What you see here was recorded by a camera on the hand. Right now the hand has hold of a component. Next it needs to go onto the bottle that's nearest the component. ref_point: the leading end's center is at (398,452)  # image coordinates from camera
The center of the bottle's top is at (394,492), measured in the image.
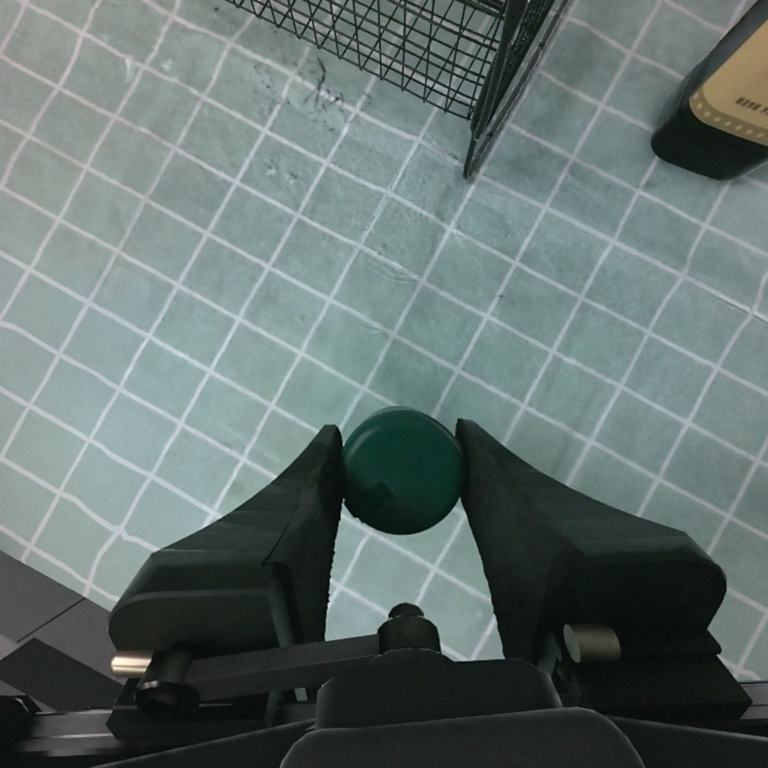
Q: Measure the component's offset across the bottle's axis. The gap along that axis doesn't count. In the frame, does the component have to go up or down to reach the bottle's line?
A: It has to go down in the frame.
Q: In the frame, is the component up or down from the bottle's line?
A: It's up from the line in the frame.
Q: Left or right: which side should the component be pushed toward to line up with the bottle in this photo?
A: left
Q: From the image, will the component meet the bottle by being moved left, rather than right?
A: Yes
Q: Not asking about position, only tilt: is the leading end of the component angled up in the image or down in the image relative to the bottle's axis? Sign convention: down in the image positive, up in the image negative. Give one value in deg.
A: -8
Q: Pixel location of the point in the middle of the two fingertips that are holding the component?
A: (398,444)
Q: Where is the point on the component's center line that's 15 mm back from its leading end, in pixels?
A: (399,467)
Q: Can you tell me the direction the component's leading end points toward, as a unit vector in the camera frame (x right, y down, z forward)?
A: [0.02, -0.11, 0.99]
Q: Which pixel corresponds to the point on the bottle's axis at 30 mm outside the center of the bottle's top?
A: (394,523)
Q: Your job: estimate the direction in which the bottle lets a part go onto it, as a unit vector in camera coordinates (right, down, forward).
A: [0.03, 0.03, 1.00]
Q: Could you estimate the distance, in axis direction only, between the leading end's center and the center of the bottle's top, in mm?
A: 3.1
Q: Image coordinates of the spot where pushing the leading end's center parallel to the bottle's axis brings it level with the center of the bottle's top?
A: (398,451)
